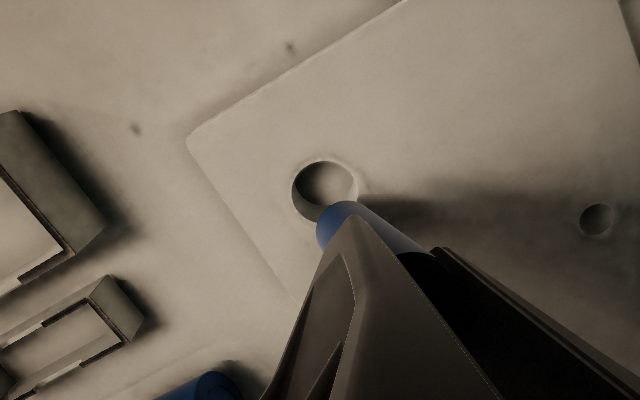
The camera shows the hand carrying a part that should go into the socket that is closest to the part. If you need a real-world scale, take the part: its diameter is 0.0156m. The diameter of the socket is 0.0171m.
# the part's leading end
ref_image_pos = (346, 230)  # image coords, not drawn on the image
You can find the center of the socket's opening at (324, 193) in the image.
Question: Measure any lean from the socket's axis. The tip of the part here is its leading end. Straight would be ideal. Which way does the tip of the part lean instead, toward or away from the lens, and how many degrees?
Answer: Away from the lens, 10°
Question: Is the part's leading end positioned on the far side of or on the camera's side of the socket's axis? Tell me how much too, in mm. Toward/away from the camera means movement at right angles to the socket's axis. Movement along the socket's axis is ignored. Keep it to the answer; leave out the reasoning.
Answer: Far side, 8 mm
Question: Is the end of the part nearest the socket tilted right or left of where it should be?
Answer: left
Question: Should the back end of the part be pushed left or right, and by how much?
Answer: Left, 9°
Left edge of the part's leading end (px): (315, 235)
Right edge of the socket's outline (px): (357, 189)
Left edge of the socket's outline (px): (292, 197)
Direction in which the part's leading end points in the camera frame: [-0.14, -0.16, 0.98]
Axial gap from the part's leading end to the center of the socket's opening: 7 mm
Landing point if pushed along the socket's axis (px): (344, 219)
